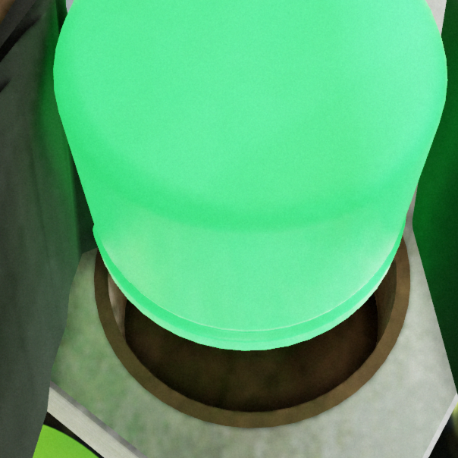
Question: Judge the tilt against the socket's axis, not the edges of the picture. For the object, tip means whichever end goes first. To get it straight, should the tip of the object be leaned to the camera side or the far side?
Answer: Lean it 3° to the camera side.
